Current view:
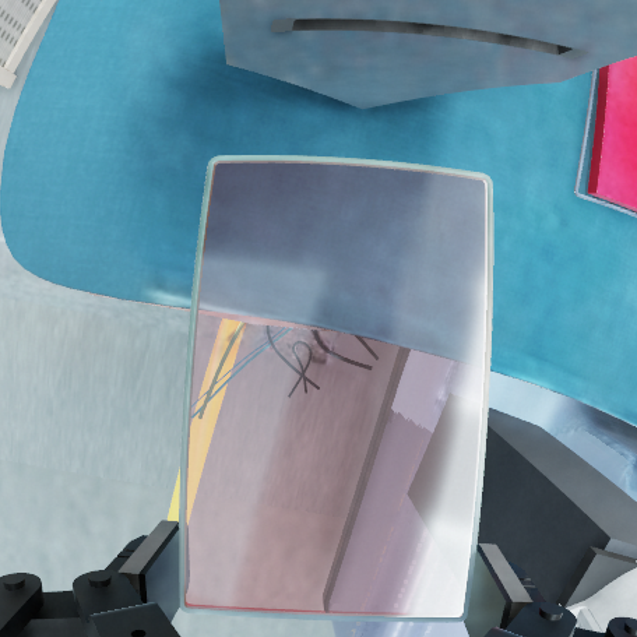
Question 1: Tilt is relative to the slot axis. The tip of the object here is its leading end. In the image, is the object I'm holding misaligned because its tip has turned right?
Yes
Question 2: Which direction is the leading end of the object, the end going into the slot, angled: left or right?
right
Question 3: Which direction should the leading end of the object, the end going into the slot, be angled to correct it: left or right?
left
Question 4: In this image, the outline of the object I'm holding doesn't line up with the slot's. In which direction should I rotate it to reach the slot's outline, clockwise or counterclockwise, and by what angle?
Clockwise, 8.7°.
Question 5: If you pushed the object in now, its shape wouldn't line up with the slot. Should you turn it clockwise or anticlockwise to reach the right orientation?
Turn it clockwise.
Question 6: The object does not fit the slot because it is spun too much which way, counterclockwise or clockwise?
counterclockwise
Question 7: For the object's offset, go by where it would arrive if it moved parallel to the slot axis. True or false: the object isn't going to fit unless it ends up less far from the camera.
False
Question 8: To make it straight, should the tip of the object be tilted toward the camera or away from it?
The tip should be tilted 17.6° toward the camera.
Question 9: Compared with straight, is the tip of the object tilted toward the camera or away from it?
The tip is tilted 17.6° away from the camera.
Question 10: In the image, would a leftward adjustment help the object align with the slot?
No
